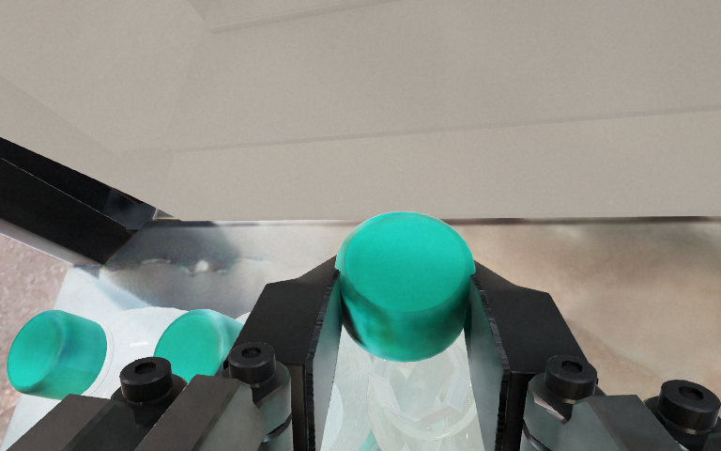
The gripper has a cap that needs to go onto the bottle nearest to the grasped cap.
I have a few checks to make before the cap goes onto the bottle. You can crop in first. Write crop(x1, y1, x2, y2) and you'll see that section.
crop(200, 101, 550, 451)
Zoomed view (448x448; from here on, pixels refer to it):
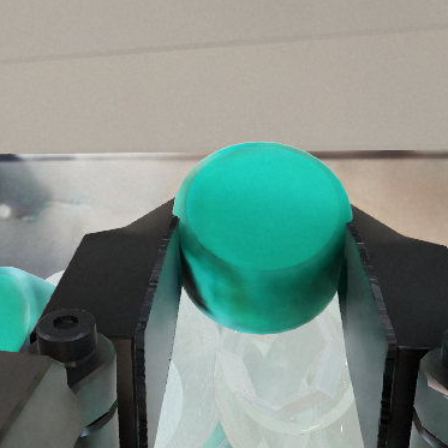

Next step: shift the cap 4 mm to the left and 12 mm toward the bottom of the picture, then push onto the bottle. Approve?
No. Swing the cap's rear end 19 degrees to the left and 14 degrees toward the bottom of the picture, pivoting on its leading end. Then make that move, and guide it straight on.
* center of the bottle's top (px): (272, 345)
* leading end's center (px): (259, 259)
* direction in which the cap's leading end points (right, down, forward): [0.03, 0.64, 0.77]
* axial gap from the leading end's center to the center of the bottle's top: 20 mm
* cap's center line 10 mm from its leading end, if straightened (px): (242, 242)
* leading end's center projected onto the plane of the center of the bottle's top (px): (287, 286)
